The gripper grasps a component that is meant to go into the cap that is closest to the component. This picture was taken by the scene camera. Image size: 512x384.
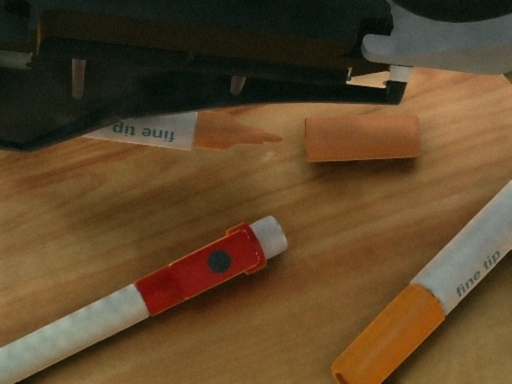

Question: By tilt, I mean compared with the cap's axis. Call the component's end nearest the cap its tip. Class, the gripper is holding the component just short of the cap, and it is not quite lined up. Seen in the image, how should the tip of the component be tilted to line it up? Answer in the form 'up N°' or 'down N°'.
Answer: up 9°

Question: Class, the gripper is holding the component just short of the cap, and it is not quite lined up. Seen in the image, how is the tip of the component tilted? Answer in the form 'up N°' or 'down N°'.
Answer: down 9°

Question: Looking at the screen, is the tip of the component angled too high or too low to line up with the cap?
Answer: Too low

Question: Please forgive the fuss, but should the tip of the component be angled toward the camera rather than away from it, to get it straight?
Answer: Yes
